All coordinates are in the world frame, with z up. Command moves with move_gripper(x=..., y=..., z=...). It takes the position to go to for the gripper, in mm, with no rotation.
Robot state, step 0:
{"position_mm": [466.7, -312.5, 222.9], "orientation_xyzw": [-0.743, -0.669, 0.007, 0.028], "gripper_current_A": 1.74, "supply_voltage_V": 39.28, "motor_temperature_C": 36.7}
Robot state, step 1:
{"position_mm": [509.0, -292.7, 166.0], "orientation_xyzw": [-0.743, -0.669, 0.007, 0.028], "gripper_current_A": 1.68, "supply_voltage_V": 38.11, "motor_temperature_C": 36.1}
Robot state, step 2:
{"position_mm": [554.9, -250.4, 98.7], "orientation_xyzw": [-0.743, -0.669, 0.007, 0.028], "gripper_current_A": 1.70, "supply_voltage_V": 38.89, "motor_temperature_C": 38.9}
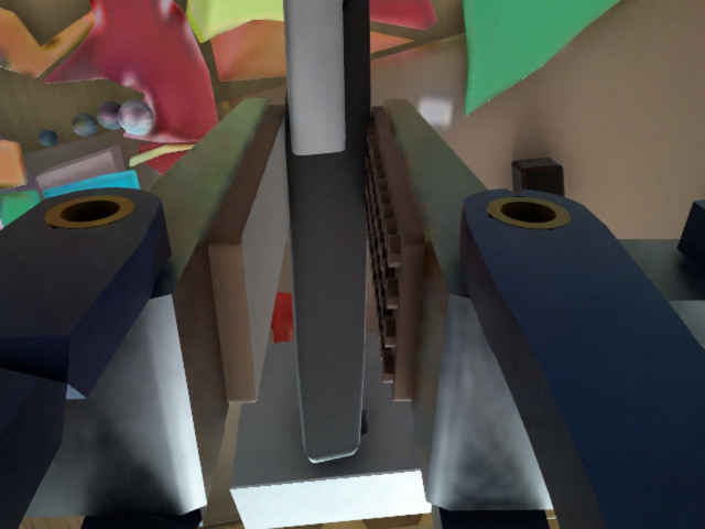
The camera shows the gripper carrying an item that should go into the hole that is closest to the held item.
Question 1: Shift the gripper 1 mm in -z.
move_gripper(x=554.9, y=-250.4, z=97.7)
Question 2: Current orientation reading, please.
[-0.743, -0.669, 0.007, 0.028]
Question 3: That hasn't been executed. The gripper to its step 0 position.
move_gripper(x=466.7, y=-312.5, z=222.9)
